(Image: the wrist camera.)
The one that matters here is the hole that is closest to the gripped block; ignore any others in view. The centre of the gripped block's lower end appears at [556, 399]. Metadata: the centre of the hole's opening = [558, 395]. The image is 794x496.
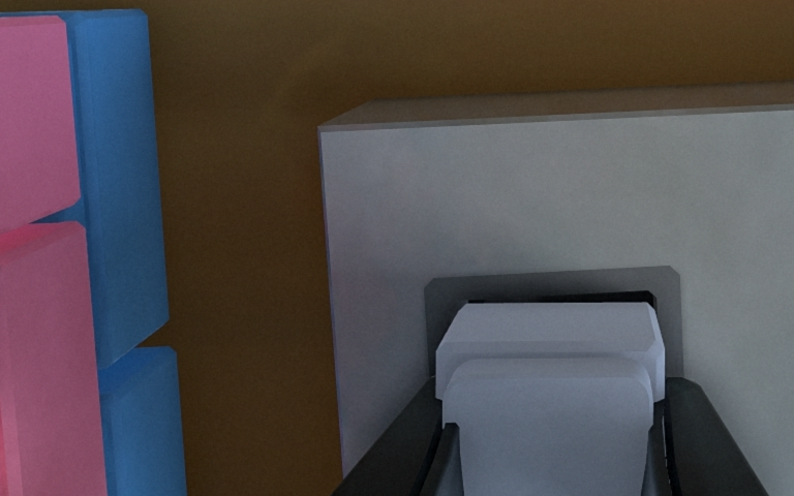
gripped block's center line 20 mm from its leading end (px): [548, 475]
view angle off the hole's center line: 22°
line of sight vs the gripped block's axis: 18°
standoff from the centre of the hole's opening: 1.8 mm
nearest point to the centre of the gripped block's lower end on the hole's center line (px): [557, 402]
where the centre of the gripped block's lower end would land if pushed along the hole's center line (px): [557, 392]
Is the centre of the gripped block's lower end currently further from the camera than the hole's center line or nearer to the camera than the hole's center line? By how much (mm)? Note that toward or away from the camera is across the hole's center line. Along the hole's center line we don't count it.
nearer, 0.3 mm
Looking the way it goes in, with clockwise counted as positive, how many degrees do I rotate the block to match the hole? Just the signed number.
-3
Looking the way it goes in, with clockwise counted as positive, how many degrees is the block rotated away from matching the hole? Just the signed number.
+3
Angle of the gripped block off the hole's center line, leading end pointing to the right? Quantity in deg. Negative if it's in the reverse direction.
0
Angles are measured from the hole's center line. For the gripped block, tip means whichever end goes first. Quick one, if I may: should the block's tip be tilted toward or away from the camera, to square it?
Toward
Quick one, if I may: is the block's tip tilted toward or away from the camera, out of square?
Away
